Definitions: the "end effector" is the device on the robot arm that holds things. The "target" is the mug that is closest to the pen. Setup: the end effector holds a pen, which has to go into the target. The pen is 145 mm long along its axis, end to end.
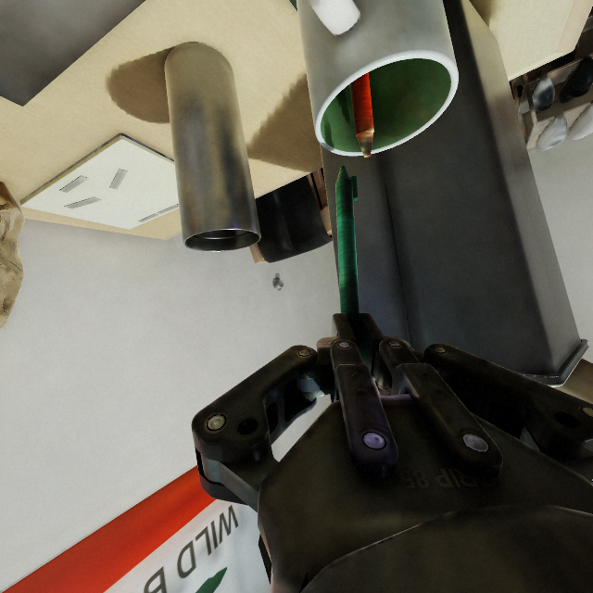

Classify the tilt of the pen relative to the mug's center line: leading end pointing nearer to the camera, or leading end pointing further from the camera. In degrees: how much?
further, 13°
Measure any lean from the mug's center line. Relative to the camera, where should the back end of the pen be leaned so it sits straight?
Away from the camera
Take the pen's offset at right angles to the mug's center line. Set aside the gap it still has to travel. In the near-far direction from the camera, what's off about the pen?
It's too far from the camera.
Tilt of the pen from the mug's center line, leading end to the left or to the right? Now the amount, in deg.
right, 5°
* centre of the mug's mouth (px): [381, 117]
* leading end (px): [342, 167]
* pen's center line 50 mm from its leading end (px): [346, 230]
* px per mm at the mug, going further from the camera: 1.0
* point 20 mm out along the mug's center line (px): [387, 147]
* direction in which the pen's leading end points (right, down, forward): [0.00, -0.97, 0.25]
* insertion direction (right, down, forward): [-0.15, -0.99, 0.06]
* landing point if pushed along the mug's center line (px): [339, 147]
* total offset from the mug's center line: 34.8 mm
